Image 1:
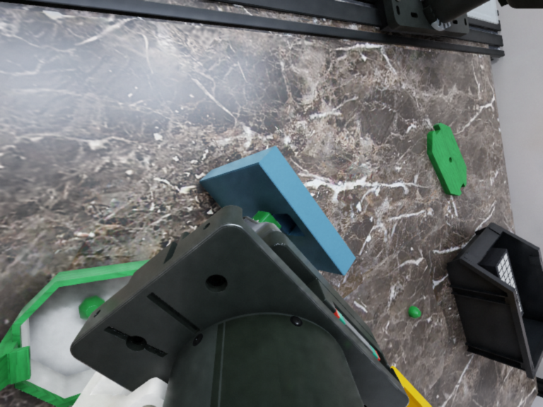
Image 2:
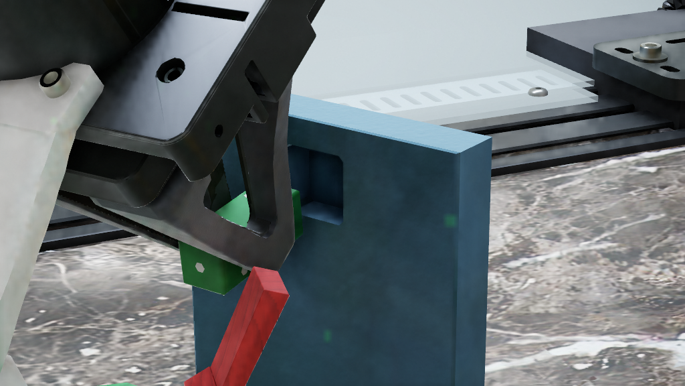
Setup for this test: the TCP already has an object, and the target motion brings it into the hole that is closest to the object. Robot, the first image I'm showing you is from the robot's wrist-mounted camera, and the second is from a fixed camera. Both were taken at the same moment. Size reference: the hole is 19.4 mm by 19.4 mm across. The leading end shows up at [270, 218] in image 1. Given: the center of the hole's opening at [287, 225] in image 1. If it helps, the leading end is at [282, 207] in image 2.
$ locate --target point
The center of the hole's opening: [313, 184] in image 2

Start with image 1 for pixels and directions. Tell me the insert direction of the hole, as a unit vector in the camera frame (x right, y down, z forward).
[0.60, -0.67, 0.43]

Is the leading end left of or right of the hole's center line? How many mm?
11 mm left

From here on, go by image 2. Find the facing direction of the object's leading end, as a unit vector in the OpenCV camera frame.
[0.55, -0.42, 0.73]

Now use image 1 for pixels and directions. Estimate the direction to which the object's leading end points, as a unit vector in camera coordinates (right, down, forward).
[0.63, -0.71, 0.30]

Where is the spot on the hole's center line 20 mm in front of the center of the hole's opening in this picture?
[268, 248]

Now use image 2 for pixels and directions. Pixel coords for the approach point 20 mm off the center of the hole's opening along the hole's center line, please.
[265, 206]

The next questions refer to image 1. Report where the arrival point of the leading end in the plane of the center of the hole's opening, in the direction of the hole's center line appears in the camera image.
[273, 215]

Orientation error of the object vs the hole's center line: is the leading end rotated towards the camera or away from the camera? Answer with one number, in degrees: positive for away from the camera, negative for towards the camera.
-8

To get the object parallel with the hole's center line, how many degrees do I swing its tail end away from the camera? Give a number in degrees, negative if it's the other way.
-8

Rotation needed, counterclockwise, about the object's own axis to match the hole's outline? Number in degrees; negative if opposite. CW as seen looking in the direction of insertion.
1

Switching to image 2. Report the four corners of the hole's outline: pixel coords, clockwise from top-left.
[284, 143], [342, 157], [343, 226], [286, 210]

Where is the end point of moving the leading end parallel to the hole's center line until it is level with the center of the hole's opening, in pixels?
[288, 204]

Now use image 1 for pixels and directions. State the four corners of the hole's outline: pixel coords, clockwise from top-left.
[270, 214], [288, 213], [305, 236], [287, 235]

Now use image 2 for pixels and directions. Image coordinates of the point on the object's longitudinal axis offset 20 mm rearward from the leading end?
[237, 239]
